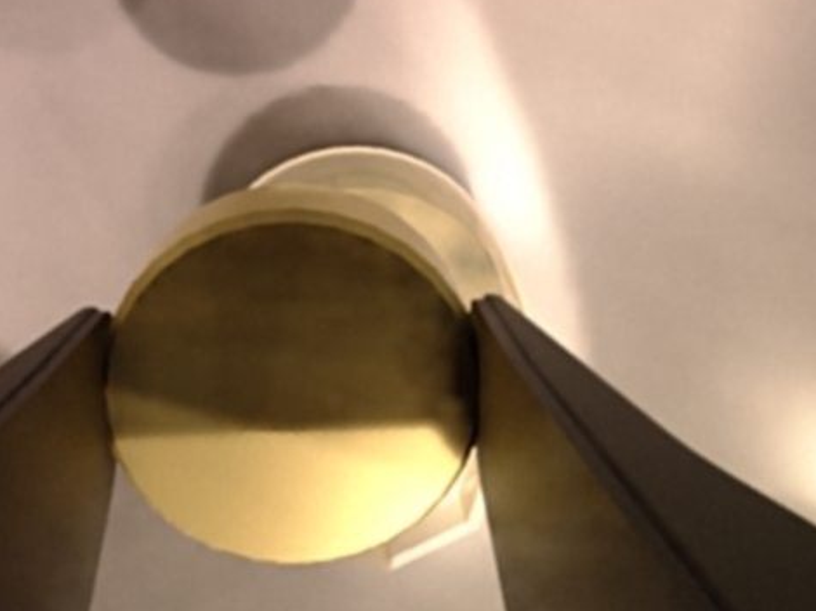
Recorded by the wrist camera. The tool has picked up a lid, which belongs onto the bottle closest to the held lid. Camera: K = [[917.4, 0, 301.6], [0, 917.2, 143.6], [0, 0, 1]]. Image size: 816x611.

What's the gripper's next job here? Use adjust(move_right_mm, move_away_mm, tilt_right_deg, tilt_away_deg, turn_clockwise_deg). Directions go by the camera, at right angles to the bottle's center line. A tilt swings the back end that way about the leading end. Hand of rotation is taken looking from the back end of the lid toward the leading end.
adjust(8.0, 16.2, 0, 4, 0)
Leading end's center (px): (293, 353)
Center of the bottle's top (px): (372, 458)
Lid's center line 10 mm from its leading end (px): (291, 399)
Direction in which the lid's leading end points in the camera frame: [0.02, -0.21, 0.98]
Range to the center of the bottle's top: 11.1 cm
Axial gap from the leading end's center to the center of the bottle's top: 4.3 mm
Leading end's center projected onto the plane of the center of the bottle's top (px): (294, 333)
